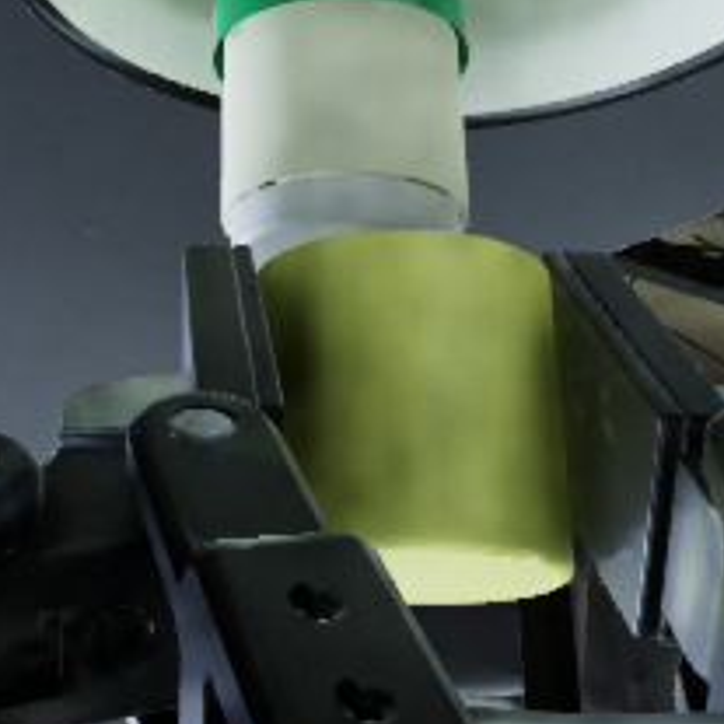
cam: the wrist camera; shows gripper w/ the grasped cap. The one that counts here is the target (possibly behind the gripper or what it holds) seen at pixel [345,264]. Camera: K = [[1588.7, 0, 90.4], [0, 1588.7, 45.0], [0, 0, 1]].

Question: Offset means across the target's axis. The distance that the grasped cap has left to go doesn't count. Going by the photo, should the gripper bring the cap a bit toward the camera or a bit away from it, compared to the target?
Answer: A bit away from the camera, 5.3 mm.

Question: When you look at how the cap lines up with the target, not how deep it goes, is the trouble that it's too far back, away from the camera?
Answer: No

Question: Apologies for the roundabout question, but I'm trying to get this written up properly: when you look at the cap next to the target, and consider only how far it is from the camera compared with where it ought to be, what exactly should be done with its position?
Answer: Move it farther from the camera

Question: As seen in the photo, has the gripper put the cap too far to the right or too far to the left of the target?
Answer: It has put it too far to the right.

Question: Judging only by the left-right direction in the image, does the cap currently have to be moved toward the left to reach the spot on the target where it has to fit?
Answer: Yes

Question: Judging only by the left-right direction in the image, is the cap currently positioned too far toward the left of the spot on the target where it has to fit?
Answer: No
